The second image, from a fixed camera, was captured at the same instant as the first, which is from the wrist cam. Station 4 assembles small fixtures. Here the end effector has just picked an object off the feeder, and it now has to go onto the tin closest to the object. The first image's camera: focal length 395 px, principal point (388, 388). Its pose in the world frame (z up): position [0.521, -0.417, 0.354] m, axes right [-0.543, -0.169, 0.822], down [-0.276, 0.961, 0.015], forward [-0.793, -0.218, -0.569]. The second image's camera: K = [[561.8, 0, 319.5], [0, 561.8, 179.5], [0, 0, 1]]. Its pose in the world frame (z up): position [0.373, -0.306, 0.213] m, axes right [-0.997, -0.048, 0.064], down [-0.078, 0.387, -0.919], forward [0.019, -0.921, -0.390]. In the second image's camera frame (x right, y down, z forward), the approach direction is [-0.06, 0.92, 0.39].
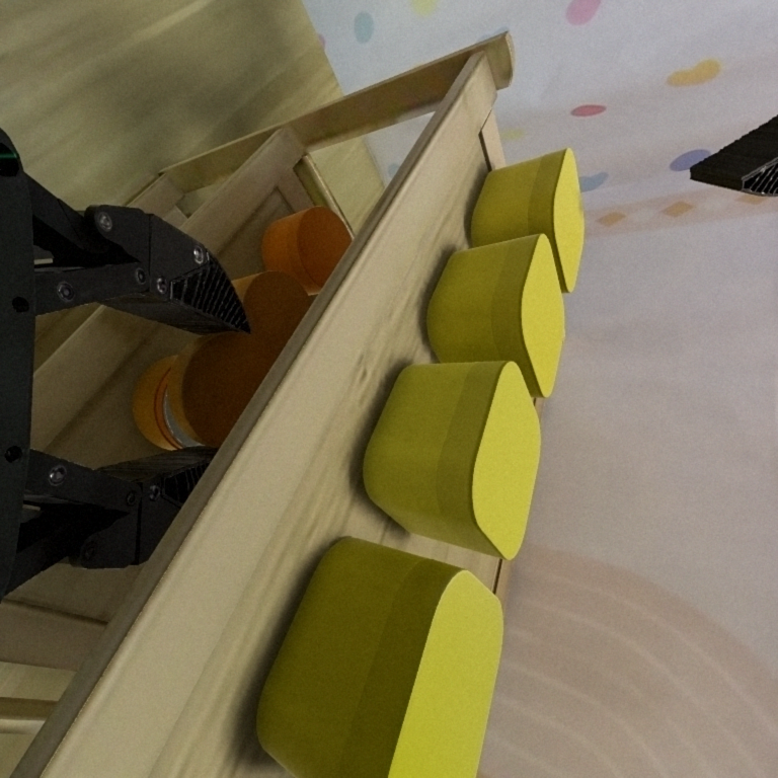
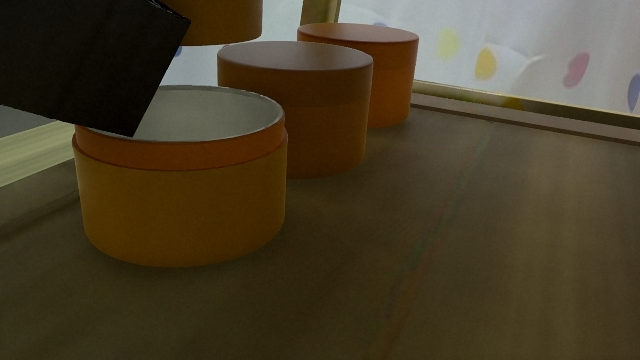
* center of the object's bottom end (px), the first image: (225, 390)
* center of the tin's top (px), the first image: (215, 404)
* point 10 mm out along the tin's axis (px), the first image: (227, 405)
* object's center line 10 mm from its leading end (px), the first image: (238, 390)
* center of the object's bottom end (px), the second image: (154, 28)
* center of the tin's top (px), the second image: (183, 107)
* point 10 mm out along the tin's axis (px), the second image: (182, 67)
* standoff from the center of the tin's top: 18 mm
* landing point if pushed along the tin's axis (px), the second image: (157, 99)
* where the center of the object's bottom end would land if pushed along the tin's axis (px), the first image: (203, 389)
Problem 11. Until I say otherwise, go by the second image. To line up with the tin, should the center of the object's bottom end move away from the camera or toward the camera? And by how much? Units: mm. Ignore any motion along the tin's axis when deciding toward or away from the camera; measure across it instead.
toward, 8 mm
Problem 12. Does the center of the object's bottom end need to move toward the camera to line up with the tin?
yes
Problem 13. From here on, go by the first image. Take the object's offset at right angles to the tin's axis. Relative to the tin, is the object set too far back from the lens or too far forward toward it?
Too far forward toward the lens, 7 mm.
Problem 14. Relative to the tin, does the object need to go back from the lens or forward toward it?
Back from the lens, 7 mm.
